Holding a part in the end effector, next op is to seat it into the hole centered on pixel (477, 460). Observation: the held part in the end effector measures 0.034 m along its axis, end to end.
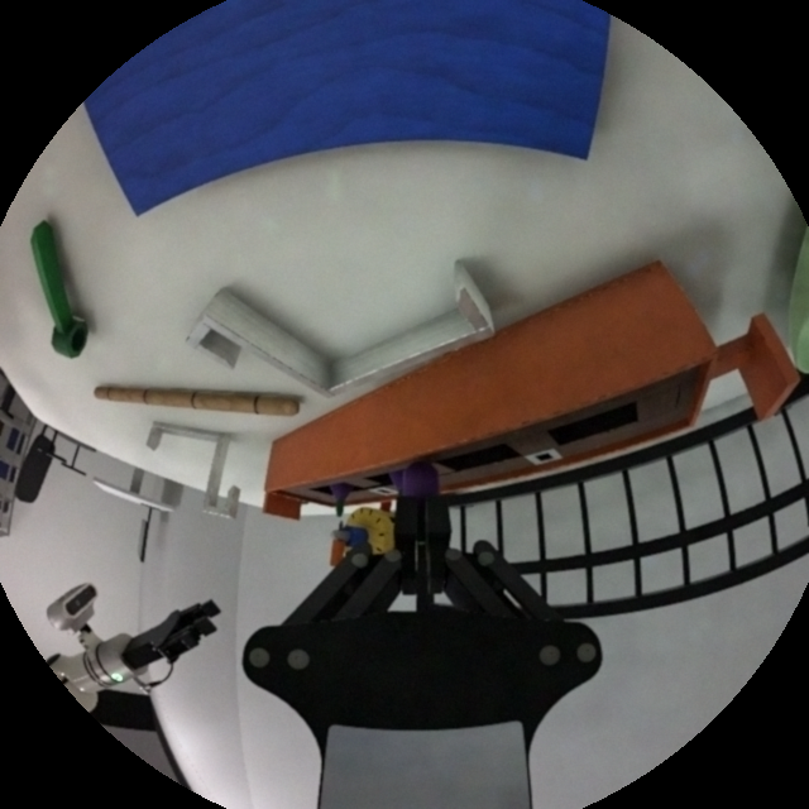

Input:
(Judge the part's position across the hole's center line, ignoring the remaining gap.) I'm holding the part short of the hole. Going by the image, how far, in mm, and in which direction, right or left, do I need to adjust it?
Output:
25 mm, right
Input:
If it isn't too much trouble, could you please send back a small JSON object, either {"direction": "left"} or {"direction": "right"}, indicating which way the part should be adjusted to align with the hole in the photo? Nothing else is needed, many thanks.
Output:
{"direction": "right"}
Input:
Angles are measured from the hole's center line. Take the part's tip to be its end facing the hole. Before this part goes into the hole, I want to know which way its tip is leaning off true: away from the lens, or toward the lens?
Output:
Away from the lens
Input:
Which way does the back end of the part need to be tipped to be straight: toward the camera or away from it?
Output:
The back end needs to be tipped away from the camera.
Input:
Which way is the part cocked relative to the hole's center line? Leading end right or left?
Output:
left
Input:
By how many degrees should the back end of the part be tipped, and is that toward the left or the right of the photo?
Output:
2°, toward the left.
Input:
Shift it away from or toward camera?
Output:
Away
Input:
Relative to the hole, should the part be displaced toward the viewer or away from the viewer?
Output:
Away from the viewer
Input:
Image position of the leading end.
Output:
(420, 466)
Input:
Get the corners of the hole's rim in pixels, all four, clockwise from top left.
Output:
(429, 462), (504, 442), (524, 456), (456, 472)
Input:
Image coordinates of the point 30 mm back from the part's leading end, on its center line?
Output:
(421, 533)
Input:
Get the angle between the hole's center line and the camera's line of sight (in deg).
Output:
72 deg
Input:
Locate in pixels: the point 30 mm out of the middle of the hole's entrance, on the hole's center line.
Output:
(480, 527)
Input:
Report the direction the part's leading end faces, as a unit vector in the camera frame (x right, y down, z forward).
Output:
[0.02, -0.76, 0.65]
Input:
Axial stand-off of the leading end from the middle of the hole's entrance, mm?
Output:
3 mm
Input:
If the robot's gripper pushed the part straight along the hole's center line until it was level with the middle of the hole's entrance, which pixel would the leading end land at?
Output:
(420, 459)
